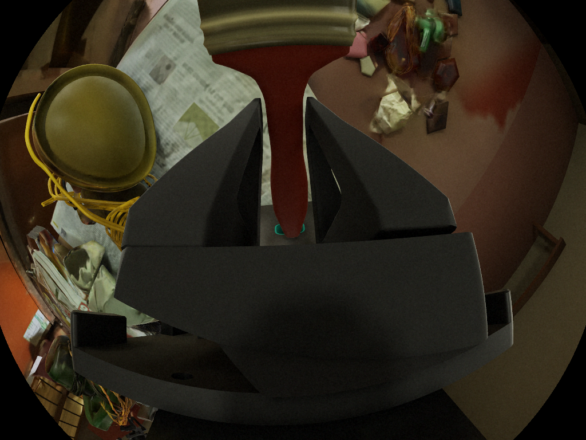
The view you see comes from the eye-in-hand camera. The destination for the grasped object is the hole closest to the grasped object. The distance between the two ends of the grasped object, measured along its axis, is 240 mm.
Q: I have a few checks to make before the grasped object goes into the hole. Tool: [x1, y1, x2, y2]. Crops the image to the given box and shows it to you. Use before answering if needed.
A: [240, 150, 380, 290]
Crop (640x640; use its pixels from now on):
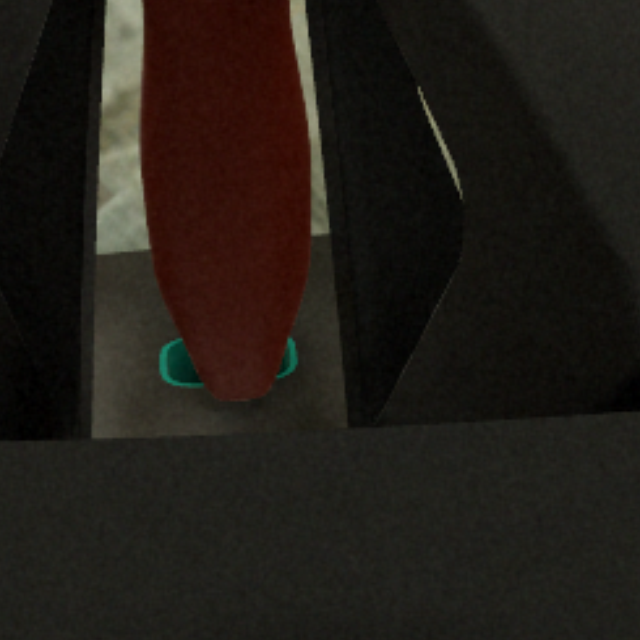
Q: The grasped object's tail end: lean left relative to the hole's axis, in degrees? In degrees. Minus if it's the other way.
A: 0
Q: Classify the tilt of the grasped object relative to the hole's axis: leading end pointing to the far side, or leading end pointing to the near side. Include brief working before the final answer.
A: Leading end at (240, 393)
50 mm back along its center line: (228, 213)
If it were straight, that would be at (224, 177)
The difference has a component of 33.7 px to the near side
At about 4.62 px/mm, that's 33.7 / 4.62 = 7.3 mm
Its tail end leans asin(7.3 / 50) = 8° that way, so its leading end points to the far side
=> Far side
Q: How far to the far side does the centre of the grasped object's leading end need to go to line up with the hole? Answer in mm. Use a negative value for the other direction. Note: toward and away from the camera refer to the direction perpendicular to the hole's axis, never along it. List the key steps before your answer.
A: Leading end at (240, 393), hole at (228, 358)
Gap along the axis ≈ 3.2 mm
Pushed straight in, it lands at (241, 404)
Its miss has a component of 47.0 px to the near side
Scale that way ≈ 4.2 px/mm
Offset = 47.0 / 4.2 = 11.2 mm
=> 11.2
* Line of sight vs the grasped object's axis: 30°
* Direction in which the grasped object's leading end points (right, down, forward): [0.03, 0.56, 0.83]
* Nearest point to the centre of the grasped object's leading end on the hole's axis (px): (227, 347)
